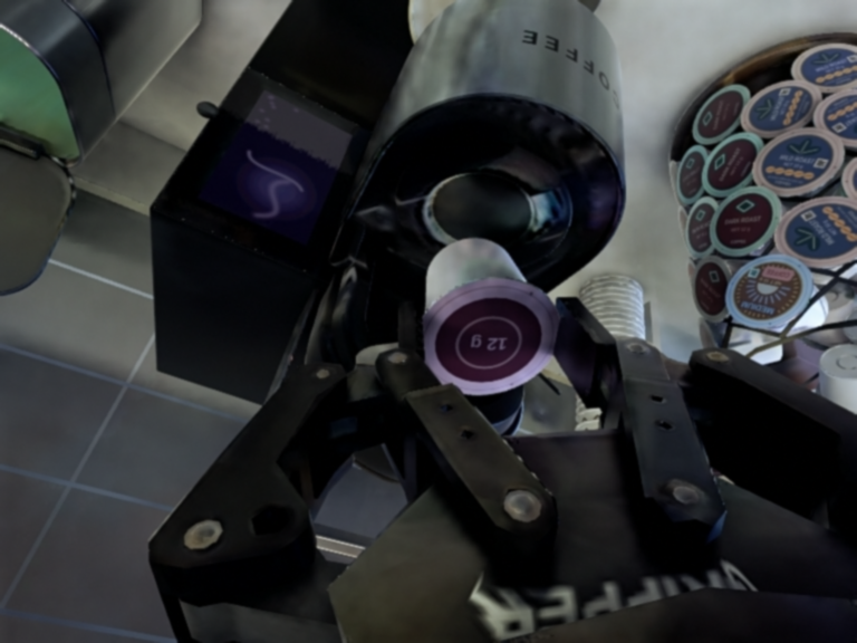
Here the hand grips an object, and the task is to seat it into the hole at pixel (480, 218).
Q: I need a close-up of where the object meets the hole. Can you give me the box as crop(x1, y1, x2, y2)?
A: crop(240, 40, 630, 430)
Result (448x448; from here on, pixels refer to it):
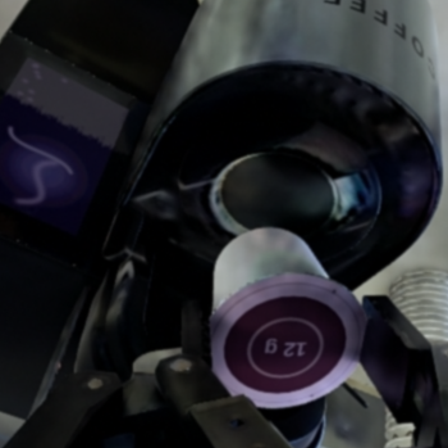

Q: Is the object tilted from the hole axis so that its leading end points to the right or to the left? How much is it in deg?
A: left, 13°

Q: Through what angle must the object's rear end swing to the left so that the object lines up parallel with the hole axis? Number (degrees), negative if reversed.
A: 13

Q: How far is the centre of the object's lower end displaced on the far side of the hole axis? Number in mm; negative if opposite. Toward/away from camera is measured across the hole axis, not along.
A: -9.9

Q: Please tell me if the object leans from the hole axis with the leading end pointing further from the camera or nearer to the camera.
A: further

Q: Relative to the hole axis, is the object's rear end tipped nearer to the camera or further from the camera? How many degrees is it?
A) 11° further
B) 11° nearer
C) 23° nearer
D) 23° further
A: C
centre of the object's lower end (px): (264, 272)
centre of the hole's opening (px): (275, 204)
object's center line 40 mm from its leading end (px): (283, 339)
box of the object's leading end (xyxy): [213, 226, 313, 314]
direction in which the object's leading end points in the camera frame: [-0.08, -0.58, 0.81]
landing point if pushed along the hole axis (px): (278, 187)
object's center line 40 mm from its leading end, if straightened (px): (247, 368)
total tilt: 26°
